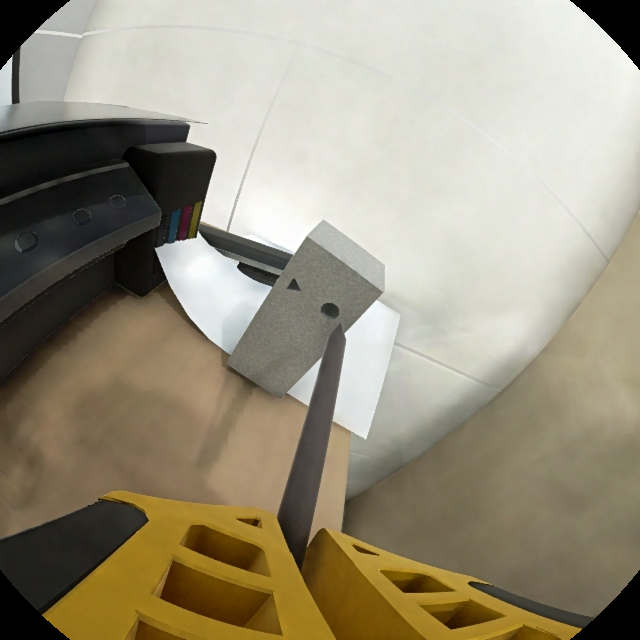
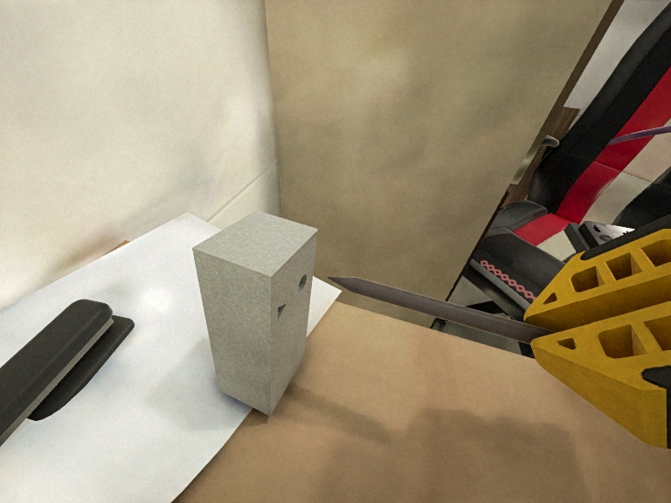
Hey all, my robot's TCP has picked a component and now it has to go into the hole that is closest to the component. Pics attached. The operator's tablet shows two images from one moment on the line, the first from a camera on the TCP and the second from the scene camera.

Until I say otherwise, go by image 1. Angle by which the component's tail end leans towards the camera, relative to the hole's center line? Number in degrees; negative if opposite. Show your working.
If it were straight, the component would be seen about 33° from end-on
It's seen about 30° from end-on
Its tail end leans 33 - 30 = 3° closer to the camera, so its leading end points farther from the camera
=> 3
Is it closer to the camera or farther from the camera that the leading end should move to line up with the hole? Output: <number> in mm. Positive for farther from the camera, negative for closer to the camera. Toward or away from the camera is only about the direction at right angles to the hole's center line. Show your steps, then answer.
Image 1: leading end at [340, 323], hole at [329, 311]
Image 2: leading end at [327, 277], hole at [302, 283]
Let g be the gap along the axis, d the offset away from image 1's camera, and s the offset to the right in image 1
s ≈ 6.8 mm
In image 1 it looks 3.8 mm out along the axis: 0.52 g + 0.85 d - 0.04 s = 3.8
In image 2 it looks 11.3 mm out along the axis: 0.95 g + 0.27 d + 0.14 s = 11.3
Solving: g = 11.5 mm, d = -2.3 mm
=> 2.3
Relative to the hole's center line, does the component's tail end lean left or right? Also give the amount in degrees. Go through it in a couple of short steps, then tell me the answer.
Leading end at [340, 323]
50 mm back along its center line: [323, 399]
If it were straight, that would be at [317, 403]
The difference has a component of 4.7 px right
At about 3.05 px/mm, that's 4.7 / 3.05 = 1.5 mm
Its tail end leans asin(1.5 / 50) = 2° that way, so its leading end points left
=> right, 2 deg
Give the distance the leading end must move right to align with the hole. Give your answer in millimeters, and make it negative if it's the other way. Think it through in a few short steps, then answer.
Leading end at [340, 323], hole at [329, 311]
Gap along the axis ≈ 11.5 mm
Pushed straight in, it lands at [343, 311]
Its miss has a component of 13.5 px right
Scale that way ≈ 1.98 px/mm
Offset = 13.5 / 1.98 = 6.8 mm
=> -6.8
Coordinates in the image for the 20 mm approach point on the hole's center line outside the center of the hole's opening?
[321, 333]
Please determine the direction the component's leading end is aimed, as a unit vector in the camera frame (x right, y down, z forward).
[0.17, -0.48, 0.86]
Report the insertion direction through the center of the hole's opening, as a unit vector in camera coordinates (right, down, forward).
[0.21, -0.52, 0.83]
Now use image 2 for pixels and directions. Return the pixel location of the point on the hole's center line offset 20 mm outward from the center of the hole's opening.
[337, 295]
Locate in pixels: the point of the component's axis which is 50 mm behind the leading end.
[424, 304]
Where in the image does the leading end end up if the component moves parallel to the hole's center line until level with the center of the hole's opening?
[307, 270]
